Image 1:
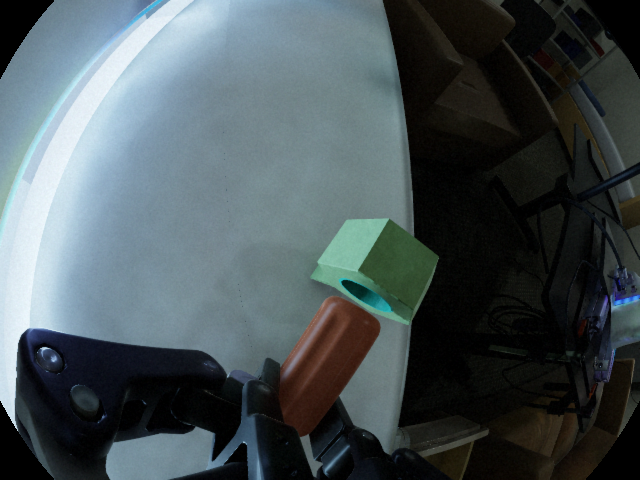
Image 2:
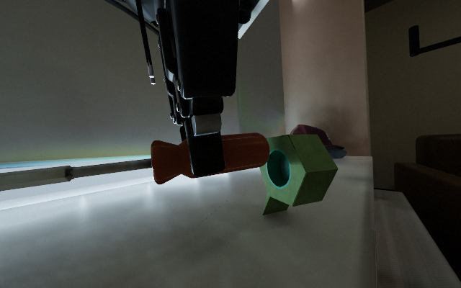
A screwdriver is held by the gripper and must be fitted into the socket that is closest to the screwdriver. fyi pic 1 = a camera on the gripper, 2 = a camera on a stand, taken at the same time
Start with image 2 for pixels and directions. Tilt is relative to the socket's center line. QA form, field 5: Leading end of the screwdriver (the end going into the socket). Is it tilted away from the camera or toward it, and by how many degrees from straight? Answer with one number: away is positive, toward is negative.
2°
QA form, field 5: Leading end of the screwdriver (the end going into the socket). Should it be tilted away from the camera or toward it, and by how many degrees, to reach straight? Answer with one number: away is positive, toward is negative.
-2°
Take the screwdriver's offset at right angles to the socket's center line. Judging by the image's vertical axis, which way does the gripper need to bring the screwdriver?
Down
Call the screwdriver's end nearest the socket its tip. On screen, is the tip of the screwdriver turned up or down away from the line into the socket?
up
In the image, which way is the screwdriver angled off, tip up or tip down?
Tip up
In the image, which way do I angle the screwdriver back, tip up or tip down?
Tip down
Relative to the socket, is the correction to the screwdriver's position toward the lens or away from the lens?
Toward the lens
